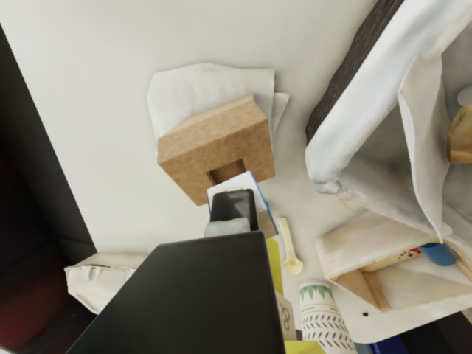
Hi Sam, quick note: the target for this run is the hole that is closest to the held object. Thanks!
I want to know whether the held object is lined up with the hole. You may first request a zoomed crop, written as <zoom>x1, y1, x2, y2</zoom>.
<zoom>140, 100, 280, 240</zoom>
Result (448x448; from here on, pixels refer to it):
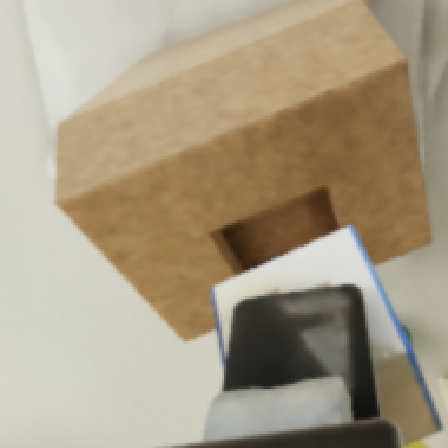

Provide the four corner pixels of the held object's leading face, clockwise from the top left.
(208, 286), (352, 222), (389, 311), (268, 364)

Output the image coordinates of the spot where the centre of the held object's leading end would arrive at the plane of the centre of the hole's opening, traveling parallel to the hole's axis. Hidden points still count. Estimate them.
(273, 205)

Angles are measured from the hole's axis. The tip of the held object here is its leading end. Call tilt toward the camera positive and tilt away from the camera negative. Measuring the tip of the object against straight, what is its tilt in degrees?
-6°

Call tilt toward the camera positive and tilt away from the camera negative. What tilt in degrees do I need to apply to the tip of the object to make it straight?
+6°

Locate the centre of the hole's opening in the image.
(286, 247)

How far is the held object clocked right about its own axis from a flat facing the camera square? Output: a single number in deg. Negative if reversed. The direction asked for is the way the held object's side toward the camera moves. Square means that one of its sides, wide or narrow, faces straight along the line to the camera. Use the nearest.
-8

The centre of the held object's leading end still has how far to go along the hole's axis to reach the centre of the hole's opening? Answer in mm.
29 mm

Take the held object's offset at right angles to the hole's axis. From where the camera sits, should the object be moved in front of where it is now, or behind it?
behind

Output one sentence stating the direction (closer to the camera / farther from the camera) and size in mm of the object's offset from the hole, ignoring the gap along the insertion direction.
The object is 16 mm closer to the camera.

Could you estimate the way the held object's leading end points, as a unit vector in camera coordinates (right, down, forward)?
[-0.24, -0.65, 0.72]

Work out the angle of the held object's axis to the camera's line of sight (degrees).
49
